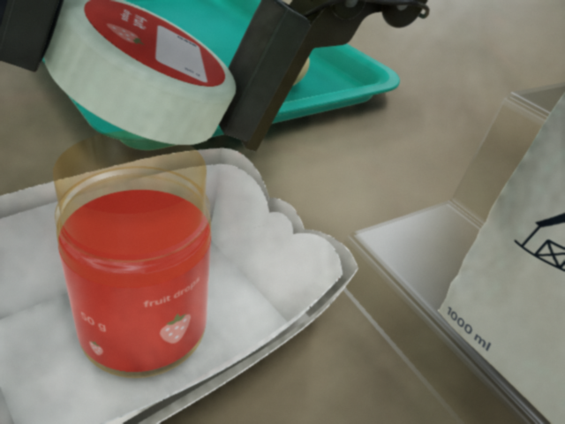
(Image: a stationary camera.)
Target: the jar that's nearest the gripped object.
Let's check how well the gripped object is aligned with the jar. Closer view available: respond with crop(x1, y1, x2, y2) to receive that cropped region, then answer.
crop(0, 40, 260, 300)
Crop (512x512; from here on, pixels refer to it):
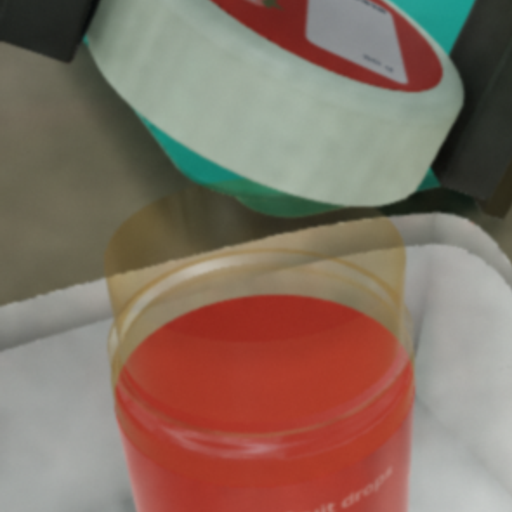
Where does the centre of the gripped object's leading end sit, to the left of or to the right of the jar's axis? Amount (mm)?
right, 3.0 mm
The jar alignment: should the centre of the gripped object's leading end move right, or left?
left
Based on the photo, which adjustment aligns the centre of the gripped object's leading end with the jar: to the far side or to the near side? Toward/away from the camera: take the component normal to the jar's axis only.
near side
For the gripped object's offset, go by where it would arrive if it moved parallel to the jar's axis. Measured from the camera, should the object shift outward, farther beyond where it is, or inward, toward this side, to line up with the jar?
Inward
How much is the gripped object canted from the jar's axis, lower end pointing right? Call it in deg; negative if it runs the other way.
-25
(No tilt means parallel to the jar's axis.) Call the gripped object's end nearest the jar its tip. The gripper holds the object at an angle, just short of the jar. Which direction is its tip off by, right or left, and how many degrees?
Left, 25 degrees
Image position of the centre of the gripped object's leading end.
(268, 100)
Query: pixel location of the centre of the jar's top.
(260, 250)
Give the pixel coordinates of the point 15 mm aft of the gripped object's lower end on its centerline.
(304, 19)
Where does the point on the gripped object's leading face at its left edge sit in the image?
(85, 28)
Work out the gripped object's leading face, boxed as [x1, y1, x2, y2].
[85, 1, 420, 208]
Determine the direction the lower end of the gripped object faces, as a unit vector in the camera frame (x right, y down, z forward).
[-0.52, 0.72, 0.46]
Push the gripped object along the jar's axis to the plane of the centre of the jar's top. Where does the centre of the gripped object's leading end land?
(275, 206)
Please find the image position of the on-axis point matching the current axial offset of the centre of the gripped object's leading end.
(251, 140)
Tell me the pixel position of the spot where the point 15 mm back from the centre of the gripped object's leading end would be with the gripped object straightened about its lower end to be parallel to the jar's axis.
(261, 9)
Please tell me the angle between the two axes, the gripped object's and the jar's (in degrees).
25°
